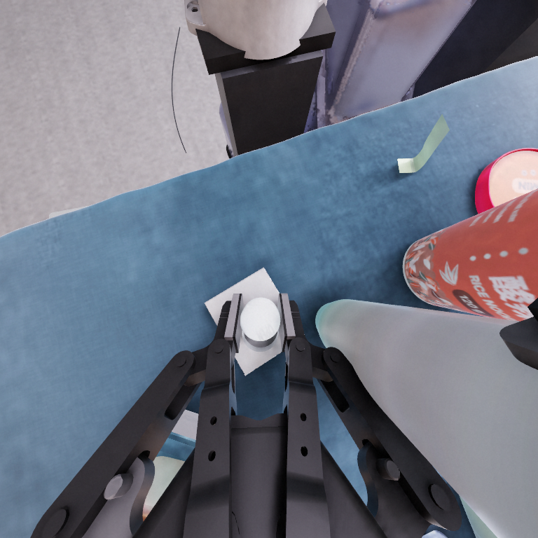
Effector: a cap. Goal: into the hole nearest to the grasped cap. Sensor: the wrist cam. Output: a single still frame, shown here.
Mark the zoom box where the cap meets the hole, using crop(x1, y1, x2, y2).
crop(170, 250, 320, 400)
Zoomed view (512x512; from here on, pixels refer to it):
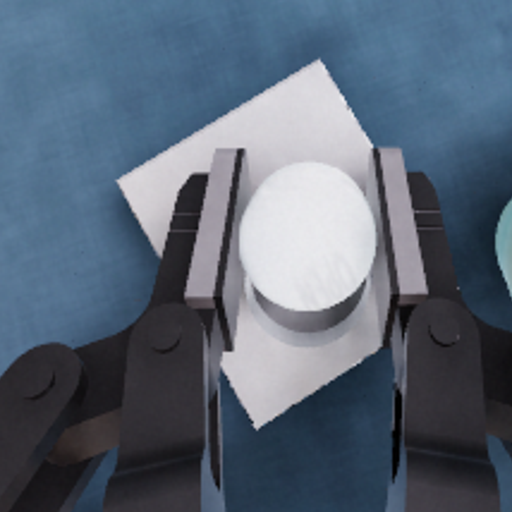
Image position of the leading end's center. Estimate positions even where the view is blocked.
(308, 224)
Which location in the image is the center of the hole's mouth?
(307, 282)
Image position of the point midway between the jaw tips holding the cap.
(308, 194)
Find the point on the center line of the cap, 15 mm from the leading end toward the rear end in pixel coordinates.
(307, 238)
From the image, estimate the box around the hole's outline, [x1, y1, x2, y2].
[245, 218, 369, 347]
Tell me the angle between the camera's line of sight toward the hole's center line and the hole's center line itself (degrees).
16°
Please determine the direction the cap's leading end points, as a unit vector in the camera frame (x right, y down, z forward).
[-0.04, 0.10, 0.99]
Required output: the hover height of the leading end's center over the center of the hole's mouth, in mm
14.0 mm
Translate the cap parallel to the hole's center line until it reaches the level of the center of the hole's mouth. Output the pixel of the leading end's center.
(309, 214)
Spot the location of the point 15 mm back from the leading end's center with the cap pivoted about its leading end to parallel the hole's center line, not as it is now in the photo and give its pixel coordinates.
(306, 238)
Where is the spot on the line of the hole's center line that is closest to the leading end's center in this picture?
(306, 299)
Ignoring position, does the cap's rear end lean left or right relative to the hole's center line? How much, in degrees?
right, 1°
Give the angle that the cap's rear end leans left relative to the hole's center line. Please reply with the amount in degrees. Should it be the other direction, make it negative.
-1
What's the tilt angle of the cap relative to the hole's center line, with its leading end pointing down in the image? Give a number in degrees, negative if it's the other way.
0
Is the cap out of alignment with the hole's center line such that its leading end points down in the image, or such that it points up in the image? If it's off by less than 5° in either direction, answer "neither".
neither
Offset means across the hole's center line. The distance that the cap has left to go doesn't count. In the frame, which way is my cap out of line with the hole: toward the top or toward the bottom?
top
